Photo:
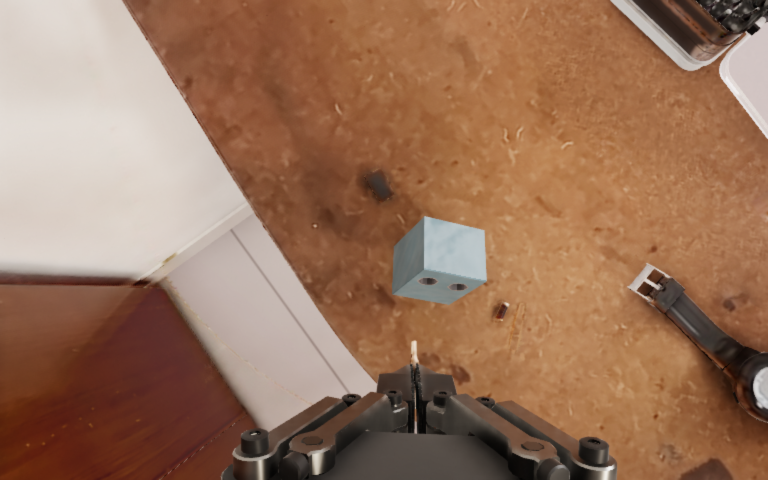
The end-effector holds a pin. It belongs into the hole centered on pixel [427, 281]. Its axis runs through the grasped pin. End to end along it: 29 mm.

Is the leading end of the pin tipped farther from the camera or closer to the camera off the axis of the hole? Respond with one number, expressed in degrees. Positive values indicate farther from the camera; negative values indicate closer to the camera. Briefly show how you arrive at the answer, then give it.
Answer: Leading end at [414, 341]
10 mm back along its center line: [414, 363]
If it were straight, that would be at [413, 363]
The difference has a component of 0.1 px farther from the camera
At about 0.53 px/mm, that's 0.1 / 0.53 = 0.2 mm
Its back end leans asin(0.2 / 10) = 1° that way, so its leading end points closer to the camera
Final answer: -1
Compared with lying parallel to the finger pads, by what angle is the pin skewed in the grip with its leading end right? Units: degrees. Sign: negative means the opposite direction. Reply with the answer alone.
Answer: 0
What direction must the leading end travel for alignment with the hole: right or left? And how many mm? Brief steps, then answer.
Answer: Leading end at [414, 341], hole at [427, 281]
Gap along the axis ≈ 30.0 mm
Pushed straight in, it lands at [415, 279]
Its miss has a component of 12.6 px left
Scale that way ≈ 2.1 px/mm
Offset = 12.6 / 2.1 = 6.0 mm
Final answer: Right, 6.0 mm
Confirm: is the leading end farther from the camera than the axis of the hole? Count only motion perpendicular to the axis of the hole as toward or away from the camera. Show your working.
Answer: Leading end at [414, 341], hole at [427, 281]
Gap along the axis ≈ 30.0 mm
Pushed straight in, it lands at [415, 279]
Its miss has a component of 1.7 px closer to the camera
Scale that way ≈ 0.78 px/mm
Offset = 1.7 / 0.78 = 2.2 mm
Final answer: No
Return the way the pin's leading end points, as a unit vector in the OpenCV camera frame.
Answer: [0.03, -0.91, 0.42]
